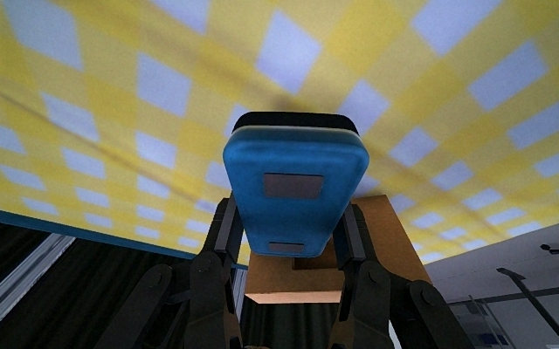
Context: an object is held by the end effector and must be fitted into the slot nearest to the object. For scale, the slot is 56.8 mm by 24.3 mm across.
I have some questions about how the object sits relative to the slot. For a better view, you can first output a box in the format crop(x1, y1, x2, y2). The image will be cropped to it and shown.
crop(90, 59, 380, 349)
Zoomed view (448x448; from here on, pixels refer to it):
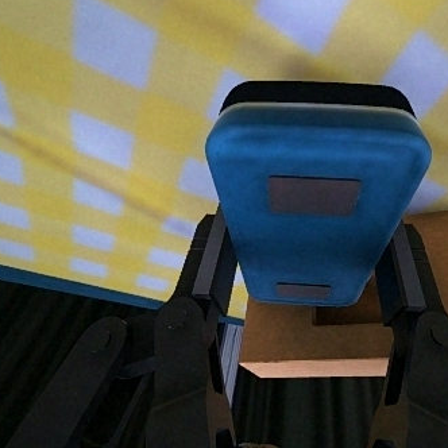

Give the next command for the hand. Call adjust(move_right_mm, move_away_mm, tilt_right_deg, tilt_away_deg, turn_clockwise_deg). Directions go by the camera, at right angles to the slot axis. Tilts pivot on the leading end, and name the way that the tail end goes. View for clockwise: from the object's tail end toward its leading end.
adjust(29.1, -14.7, -13, 7, -2)

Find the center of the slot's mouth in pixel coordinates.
[363, 298]

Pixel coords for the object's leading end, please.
[302, 284]

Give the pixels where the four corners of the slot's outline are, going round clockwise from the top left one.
[310, 280], [413, 272], [428, 320], [311, 326]

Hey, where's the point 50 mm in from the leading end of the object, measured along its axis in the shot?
[306, 237]

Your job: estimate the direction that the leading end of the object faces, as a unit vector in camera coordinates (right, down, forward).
[-0.01, 0.68, 0.73]

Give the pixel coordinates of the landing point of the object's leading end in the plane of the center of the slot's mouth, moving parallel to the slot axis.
[305, 289]

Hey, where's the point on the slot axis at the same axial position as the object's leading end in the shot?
[363, 292]

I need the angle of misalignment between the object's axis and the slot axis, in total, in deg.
15 degrees
